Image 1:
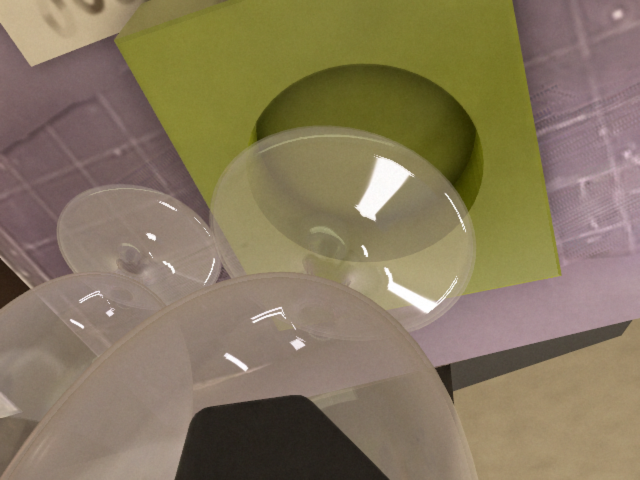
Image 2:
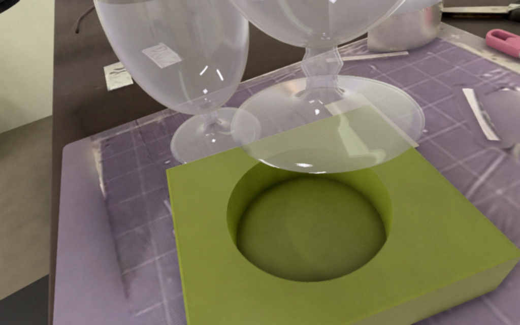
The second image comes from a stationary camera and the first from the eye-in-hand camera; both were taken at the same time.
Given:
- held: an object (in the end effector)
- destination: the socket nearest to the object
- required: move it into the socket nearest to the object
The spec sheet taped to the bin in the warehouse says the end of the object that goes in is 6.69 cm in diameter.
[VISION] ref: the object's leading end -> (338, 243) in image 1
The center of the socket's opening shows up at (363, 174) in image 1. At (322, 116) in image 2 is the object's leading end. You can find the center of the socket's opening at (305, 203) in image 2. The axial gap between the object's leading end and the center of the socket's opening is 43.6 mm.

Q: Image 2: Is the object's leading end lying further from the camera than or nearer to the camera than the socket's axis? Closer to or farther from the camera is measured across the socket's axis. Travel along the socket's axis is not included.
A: Further
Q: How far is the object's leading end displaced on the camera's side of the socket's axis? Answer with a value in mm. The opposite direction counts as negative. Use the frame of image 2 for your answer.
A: -5.7
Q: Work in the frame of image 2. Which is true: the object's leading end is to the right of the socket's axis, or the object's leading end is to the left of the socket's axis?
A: Right
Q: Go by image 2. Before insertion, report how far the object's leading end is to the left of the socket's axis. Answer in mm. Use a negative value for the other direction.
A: -8.2
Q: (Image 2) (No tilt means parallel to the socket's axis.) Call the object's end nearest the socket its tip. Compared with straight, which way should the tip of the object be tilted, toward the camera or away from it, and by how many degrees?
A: Away from the camera, 8°
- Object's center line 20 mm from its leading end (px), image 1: (322, 297)
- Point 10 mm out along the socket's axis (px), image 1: (362, 193)
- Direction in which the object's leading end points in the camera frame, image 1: [0.21, -0.61, 0.77]
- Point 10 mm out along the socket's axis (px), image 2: (304, 189)
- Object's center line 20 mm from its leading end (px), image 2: (321, 62)
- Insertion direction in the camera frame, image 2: [0.15, 0.70, 0.70]
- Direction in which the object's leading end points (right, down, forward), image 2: [0.12, 0.79, 0.60]
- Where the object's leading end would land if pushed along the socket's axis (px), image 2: (323, 193)
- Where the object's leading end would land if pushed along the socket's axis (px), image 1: (346, 150)
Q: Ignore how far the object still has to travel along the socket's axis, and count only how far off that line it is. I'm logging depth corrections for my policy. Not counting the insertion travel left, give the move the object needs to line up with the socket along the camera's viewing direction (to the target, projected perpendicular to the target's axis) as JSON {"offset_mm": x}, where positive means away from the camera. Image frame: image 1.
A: {"offset_mm": 8.3}
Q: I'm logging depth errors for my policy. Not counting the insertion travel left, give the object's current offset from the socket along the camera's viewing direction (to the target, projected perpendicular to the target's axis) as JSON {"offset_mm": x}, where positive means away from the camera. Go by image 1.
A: {"offset_mm": -8.3}
